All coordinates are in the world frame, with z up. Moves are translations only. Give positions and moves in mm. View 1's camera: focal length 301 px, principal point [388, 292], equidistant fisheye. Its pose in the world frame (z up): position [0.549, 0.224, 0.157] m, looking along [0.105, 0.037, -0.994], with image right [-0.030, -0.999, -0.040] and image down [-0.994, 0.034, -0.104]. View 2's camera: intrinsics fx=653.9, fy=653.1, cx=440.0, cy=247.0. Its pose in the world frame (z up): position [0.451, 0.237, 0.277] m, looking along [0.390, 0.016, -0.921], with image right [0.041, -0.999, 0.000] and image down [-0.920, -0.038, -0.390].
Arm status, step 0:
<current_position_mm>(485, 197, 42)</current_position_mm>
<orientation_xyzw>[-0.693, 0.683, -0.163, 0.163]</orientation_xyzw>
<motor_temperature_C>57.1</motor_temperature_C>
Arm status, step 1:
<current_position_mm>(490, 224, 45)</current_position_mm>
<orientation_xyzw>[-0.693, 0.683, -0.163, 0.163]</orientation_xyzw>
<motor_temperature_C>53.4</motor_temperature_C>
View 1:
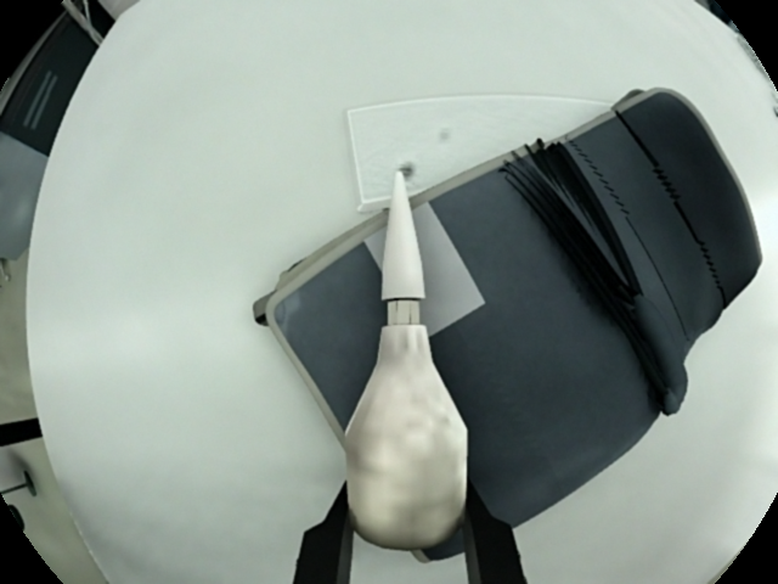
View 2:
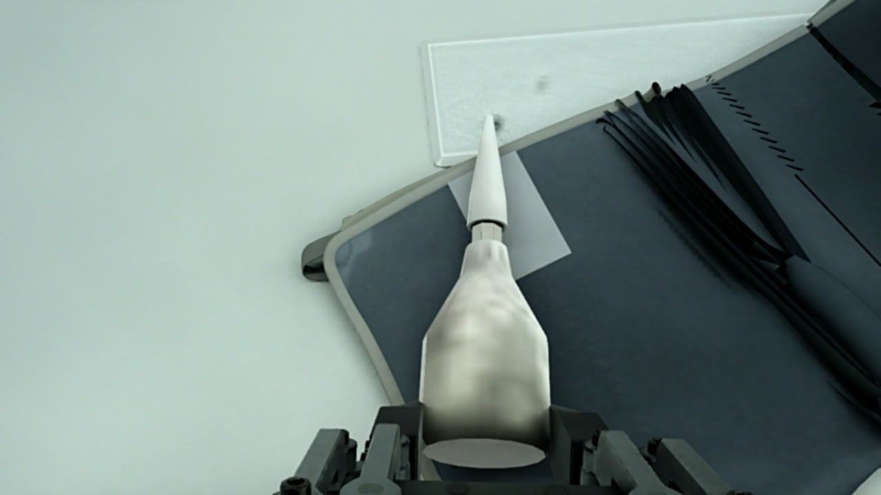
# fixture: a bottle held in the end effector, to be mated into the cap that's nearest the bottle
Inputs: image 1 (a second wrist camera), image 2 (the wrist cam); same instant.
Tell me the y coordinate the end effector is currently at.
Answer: 224 mm
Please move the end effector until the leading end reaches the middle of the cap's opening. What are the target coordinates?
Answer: (491, 224, 45)
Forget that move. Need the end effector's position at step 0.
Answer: (485, 197, 42)
